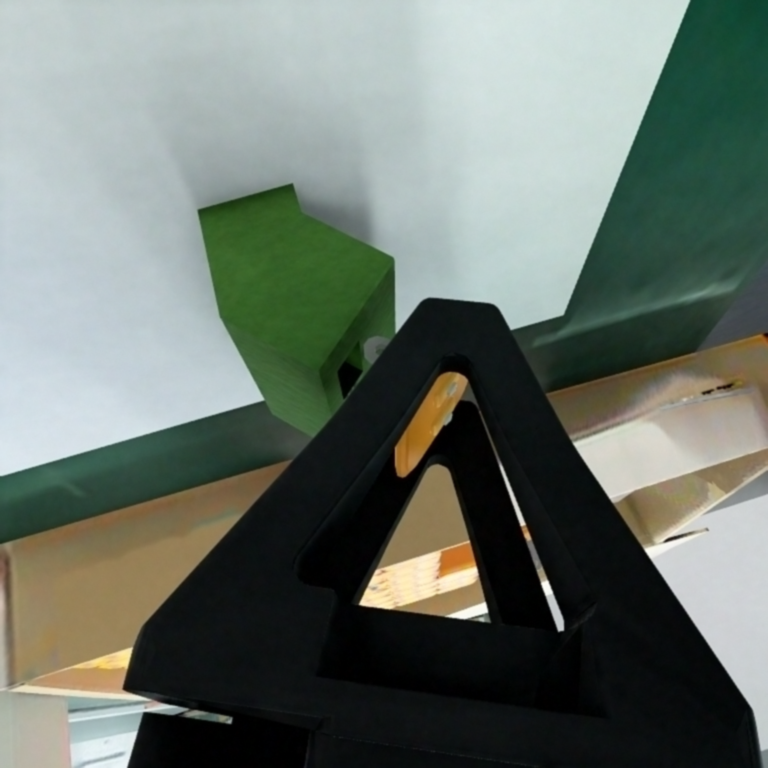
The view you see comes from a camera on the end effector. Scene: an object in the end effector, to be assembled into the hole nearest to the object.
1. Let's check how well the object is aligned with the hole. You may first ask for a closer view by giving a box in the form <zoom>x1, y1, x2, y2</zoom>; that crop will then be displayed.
<zoom>280, 210, 510, 440</zoom>
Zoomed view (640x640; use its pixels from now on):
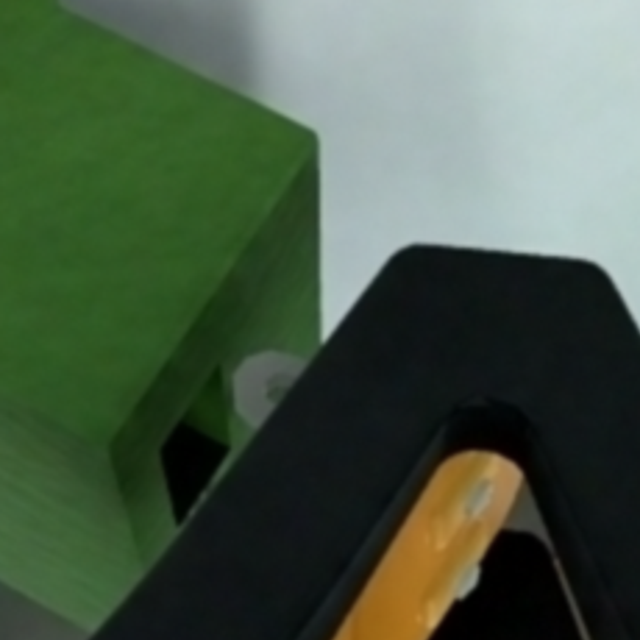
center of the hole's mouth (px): [197, 449]
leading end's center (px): [242, 419]
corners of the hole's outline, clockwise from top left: [219, 361], [231, 448], [177, 530], [159, 450]
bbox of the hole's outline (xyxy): [159, 361, 231, 530]
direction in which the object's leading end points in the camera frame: [-0.84, -0.45, 0.30]
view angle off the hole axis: 74°
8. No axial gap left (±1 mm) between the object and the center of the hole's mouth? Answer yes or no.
no
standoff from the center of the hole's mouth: 4.8 mm
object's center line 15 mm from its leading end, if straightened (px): [412, 510]
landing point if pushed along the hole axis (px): [190, 390]
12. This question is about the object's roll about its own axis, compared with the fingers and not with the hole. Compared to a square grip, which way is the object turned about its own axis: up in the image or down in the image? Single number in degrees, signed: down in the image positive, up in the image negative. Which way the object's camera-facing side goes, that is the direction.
1
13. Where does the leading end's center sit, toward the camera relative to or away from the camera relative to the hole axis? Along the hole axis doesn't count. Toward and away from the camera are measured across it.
toward
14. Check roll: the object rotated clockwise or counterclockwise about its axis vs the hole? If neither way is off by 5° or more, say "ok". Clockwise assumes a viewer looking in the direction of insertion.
clockwise
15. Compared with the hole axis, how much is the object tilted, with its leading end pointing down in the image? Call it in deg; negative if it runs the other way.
0
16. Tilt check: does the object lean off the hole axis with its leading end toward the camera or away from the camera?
away
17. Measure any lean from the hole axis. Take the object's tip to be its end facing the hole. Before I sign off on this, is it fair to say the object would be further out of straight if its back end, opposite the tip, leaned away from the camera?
No
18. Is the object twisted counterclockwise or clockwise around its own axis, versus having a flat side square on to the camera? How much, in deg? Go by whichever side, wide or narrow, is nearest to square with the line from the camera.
28° clockwise
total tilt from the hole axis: 5°
